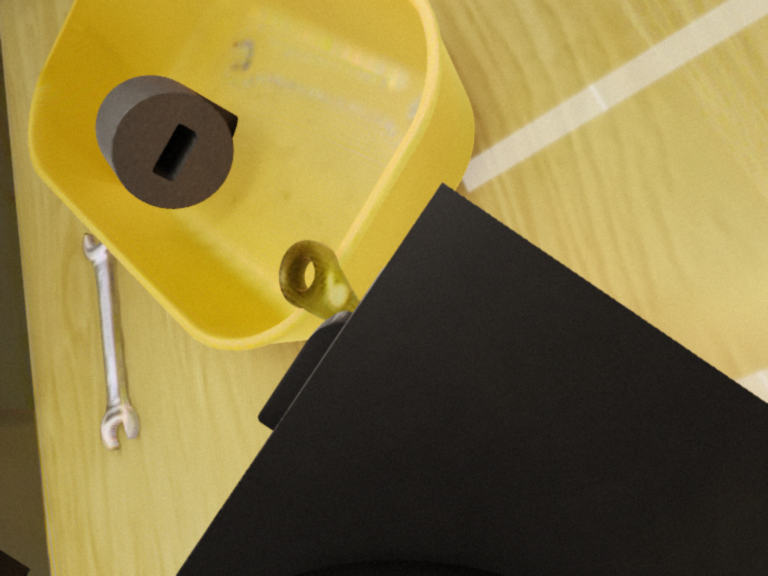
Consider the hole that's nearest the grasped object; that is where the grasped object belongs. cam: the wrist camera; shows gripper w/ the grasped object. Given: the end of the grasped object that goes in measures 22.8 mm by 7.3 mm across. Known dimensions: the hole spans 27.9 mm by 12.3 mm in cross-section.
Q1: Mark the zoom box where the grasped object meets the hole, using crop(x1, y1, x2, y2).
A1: crop(70, 30, 370, 330)
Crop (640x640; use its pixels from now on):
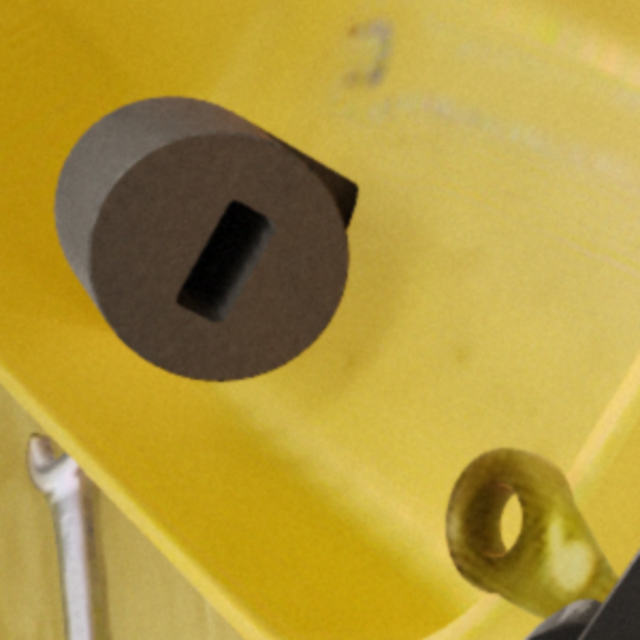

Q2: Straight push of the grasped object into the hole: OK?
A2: Not yet. Swing the grasped object's back end 6.6 degrees to the left and 10.1 degrees toward the top of the picture, pivoting on its leading end. Roll it 8.7 degrees clockwise, as seen from its back end. Shift the grasped object 3.1 mm to the left. Then slide it straight in.
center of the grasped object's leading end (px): (469,482)
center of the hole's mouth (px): (226,263)
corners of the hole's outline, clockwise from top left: (232,197), (279,224), (221,325), (173,302)
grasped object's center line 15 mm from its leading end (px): (523,534)
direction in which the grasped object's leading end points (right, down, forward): [-0.64, -0.57, 0.52]
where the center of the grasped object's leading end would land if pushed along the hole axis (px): (238,254)
